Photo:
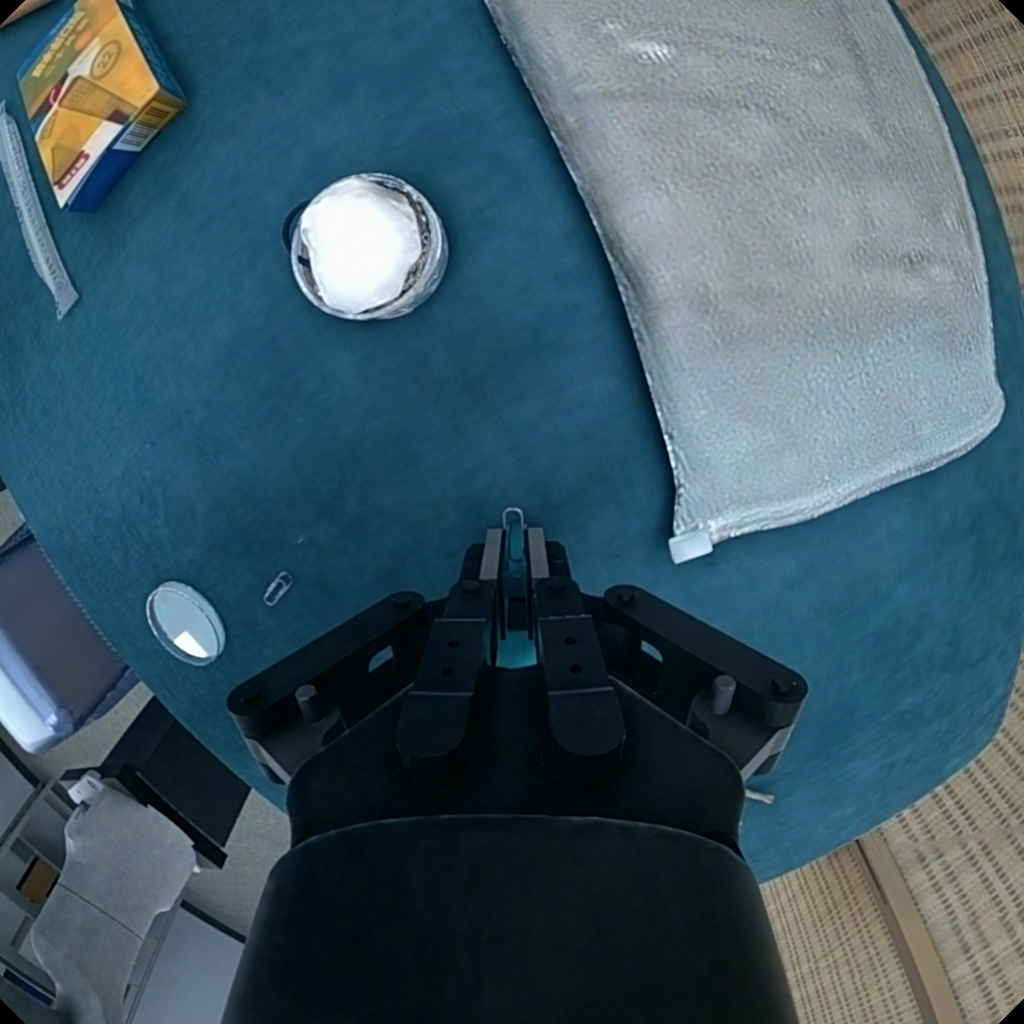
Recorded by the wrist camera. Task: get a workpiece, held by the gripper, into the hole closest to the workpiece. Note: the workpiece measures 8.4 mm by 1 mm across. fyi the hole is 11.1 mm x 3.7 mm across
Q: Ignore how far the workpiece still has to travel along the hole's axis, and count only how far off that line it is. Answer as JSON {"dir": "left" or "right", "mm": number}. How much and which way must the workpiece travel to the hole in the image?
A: {"dir": "right", "mm": 1}
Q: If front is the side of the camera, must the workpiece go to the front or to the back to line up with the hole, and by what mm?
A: To the front, 10 mm.
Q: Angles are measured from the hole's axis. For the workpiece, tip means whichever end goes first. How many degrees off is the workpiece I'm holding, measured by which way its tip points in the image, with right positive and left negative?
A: 4°
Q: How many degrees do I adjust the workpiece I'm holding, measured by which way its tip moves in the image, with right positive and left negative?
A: -4°
